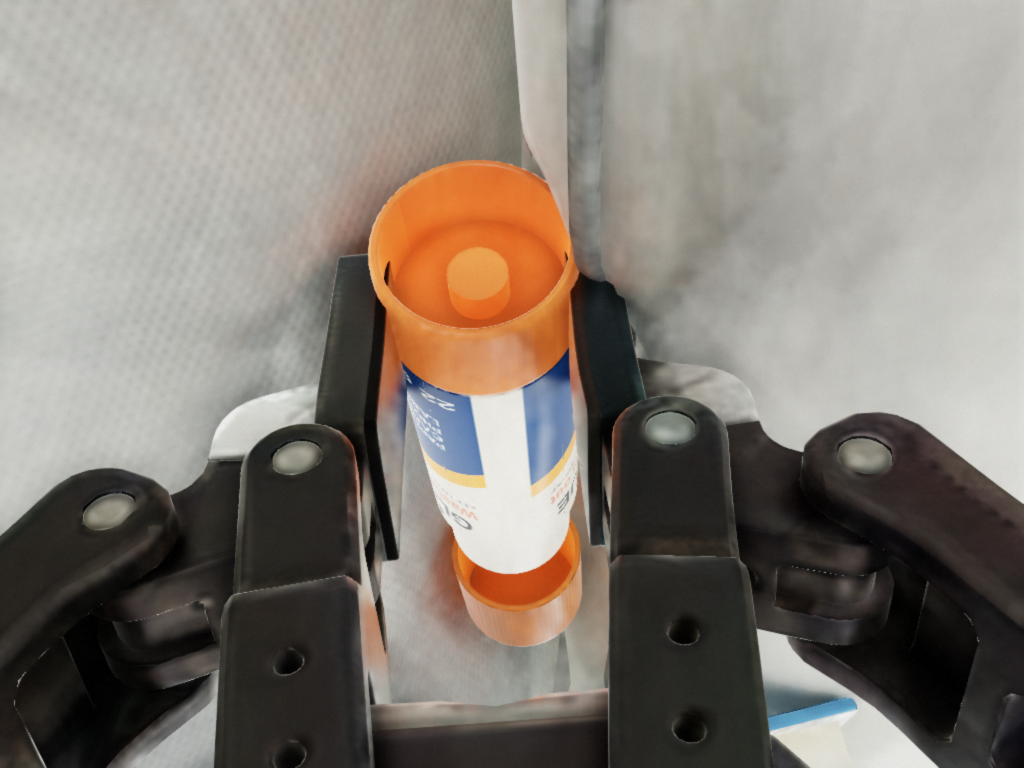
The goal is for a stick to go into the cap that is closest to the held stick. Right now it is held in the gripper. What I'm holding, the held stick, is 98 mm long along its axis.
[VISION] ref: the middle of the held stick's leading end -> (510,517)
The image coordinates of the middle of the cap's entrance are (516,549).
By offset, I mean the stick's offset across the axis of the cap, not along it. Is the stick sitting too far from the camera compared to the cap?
Yes

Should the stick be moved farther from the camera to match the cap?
No

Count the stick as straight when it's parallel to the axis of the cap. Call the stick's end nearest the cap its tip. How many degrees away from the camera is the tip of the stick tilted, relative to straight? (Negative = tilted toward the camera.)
4.5°

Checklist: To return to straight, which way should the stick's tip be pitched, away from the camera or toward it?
The tip should be pitched 4.5° toward the camera.

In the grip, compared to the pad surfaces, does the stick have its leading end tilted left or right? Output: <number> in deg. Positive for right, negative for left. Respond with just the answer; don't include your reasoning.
1.1

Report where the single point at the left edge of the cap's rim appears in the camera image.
(457,559)

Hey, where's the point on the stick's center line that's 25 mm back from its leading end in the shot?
(504,468)

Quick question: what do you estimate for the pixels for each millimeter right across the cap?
4.8

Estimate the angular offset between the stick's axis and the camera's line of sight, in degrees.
20.4

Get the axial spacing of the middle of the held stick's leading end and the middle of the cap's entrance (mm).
12.7

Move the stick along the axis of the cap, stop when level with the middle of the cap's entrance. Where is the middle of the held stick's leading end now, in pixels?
(514,542)

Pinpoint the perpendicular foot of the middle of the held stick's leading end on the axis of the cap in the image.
(512,524)
